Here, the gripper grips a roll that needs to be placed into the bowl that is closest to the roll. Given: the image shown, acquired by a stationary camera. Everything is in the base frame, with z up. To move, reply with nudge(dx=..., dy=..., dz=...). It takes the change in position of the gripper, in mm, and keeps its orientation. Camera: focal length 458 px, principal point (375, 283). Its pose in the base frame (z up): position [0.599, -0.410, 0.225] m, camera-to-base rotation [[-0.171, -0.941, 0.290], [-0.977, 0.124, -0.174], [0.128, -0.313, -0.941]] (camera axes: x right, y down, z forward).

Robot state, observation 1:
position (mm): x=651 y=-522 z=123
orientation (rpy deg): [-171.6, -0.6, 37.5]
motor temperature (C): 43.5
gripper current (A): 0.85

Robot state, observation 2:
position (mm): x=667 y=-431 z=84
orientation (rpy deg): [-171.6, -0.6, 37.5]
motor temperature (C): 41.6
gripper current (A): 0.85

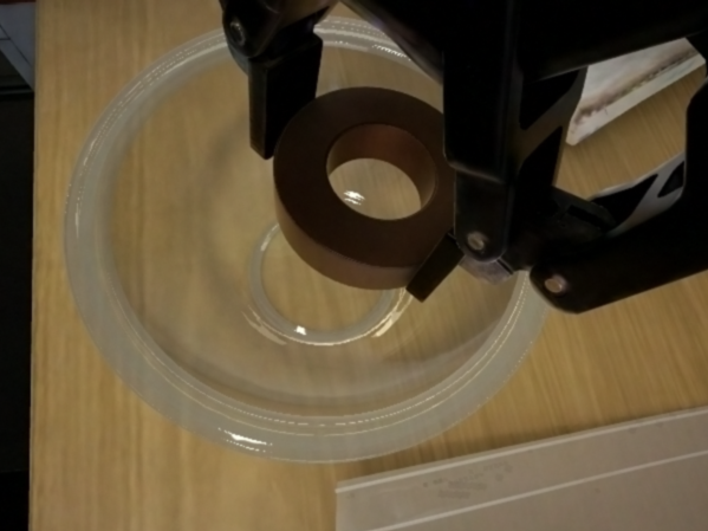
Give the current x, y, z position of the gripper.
x=667 y=-431 z=84
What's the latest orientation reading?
[-171.6, -0.6, 37.5]
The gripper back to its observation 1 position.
nudge(dx=-16, dy=-91, dz=39)
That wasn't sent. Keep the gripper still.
nudge(dx=0, dy=0, dz=0)
